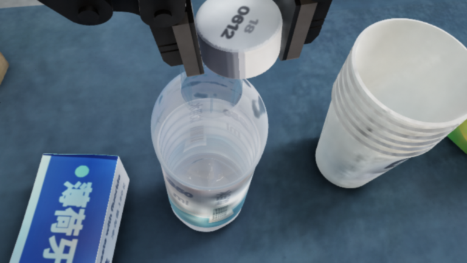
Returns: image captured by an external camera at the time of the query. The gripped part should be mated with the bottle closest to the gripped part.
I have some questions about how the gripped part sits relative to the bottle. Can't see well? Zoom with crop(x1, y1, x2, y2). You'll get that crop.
crop(150, 0, 330, 180)
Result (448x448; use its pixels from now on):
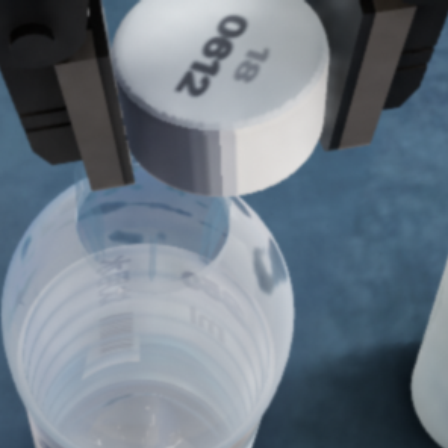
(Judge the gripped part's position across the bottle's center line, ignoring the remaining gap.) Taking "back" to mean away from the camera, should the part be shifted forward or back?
forward
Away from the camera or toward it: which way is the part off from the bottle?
away
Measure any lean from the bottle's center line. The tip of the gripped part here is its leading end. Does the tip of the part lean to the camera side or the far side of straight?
It leans to the camera side, by 2°.
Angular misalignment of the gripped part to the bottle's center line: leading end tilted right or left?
Right
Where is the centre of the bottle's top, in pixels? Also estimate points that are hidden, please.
(155, 172)
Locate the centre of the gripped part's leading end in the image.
(222, 121)
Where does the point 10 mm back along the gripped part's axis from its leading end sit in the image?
(220, 74)
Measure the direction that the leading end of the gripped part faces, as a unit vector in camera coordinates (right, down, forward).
[0.04, 0.50, 0.87]
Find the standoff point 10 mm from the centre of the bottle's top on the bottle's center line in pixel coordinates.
(157, 130)
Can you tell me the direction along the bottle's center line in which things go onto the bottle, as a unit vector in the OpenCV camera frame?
[-0.07, 0.47, 0.88]
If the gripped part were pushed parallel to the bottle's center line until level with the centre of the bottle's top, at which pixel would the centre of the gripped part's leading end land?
(218, 151)
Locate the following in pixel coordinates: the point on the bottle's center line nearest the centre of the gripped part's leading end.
(156, 142)
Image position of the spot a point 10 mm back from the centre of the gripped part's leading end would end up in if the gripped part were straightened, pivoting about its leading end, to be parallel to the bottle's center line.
(228, 76)
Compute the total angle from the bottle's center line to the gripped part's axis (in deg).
7
